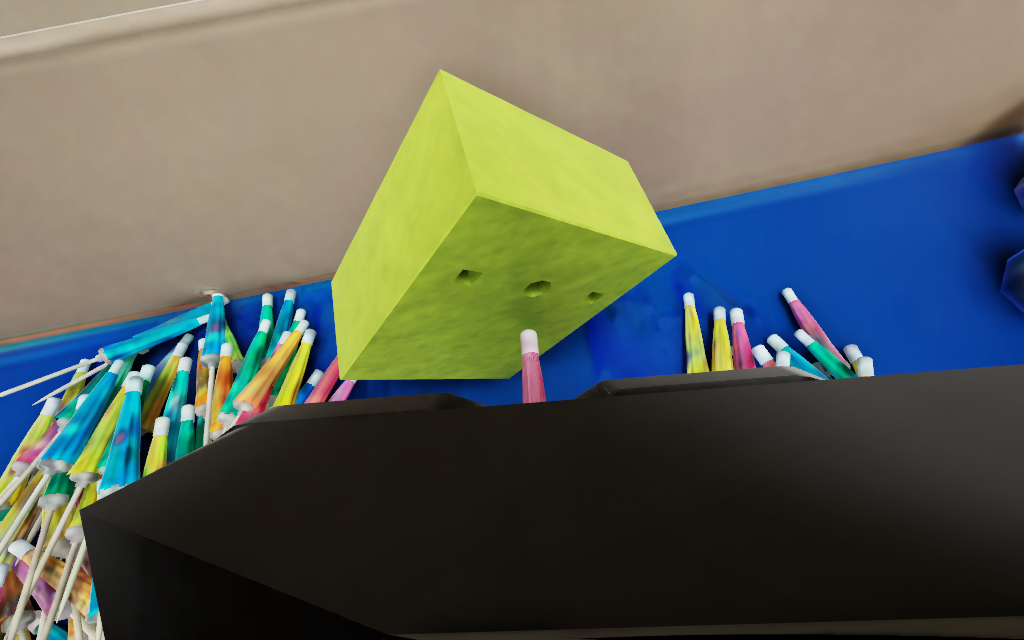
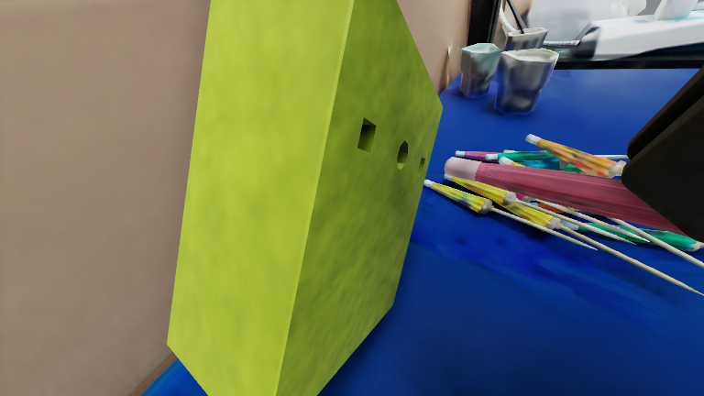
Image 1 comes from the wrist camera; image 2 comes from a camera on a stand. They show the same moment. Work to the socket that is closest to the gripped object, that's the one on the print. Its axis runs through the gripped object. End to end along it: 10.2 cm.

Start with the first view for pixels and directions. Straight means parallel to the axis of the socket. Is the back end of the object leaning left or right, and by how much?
Left, 10°
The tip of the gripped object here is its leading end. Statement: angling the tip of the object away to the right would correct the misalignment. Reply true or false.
false
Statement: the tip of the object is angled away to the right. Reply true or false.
true
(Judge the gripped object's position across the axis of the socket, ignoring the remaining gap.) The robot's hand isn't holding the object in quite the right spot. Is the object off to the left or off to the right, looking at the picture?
It's off to the left.
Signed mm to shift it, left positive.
-6.8 mm
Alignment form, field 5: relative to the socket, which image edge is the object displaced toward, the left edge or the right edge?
Left edge
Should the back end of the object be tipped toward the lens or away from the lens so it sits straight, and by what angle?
Away from the lens, 7°
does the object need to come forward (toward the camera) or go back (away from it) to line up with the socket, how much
back, 4.6 mm
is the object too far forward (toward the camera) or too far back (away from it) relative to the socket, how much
too far forward, 4.6 mm
